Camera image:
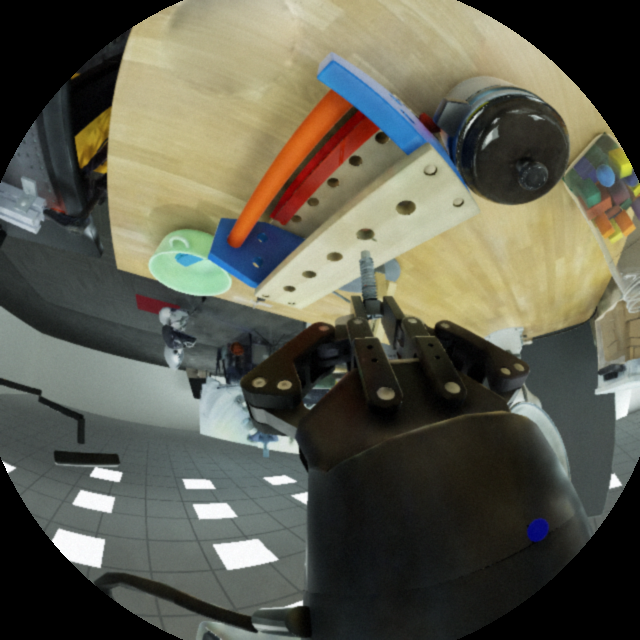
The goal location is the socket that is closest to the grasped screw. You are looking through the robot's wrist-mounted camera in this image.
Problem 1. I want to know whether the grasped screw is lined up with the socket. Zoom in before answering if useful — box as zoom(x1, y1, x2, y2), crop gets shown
zoom(310, 220, 410, 320)
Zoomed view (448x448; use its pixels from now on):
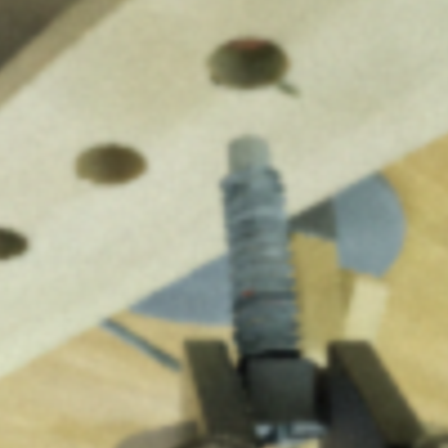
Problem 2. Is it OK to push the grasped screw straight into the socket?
No. Swing the grasped screw's back end 9 degrees towards the camera, pivoting on its leading end. Shift the grasped screw 0.0014 m right and 0.0041 m towards the camera. Then slide it straight in.
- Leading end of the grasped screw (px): (247, 143)
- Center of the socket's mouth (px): (248, 65)
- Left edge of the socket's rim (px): (207, 69)
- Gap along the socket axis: 0.0140 m
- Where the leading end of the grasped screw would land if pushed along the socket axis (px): (241, 80)
